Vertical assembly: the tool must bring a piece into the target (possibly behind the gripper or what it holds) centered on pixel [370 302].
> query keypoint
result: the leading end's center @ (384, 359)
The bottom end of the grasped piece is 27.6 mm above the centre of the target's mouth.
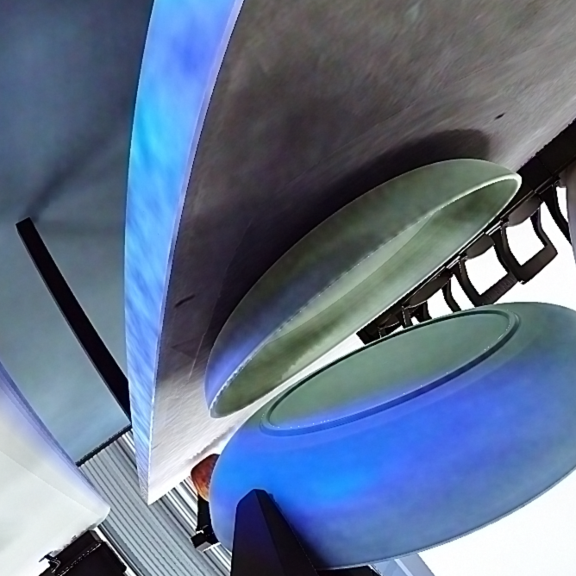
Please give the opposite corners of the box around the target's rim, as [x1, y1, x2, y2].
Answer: [215, 179, 518, 415]
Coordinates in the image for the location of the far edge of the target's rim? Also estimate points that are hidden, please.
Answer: (377, 316)
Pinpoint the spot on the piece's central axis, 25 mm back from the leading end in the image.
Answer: (405, 409)
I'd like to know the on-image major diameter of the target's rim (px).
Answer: 381 px
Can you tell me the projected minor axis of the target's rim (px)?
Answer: 52 px
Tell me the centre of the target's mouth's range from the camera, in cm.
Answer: 22.2 cm
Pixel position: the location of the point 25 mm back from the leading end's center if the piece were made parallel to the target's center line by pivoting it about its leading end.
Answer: (418, 405)
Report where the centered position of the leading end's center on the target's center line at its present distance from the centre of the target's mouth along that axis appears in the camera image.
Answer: (403, 344)
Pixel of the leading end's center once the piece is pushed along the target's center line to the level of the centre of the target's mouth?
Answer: (345, 310)
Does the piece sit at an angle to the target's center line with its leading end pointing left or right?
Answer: right
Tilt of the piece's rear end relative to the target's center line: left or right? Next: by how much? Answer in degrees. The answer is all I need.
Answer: left, 14°
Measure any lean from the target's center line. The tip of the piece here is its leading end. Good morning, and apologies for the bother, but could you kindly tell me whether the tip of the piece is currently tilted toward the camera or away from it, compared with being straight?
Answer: Toward
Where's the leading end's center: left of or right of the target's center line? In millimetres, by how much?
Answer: left, 12 mm
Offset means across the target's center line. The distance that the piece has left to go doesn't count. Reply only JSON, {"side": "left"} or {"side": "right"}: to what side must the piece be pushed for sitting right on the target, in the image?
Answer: {"side": "right"}
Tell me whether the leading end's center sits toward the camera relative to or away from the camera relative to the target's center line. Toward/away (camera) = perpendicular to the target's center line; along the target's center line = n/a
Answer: toward
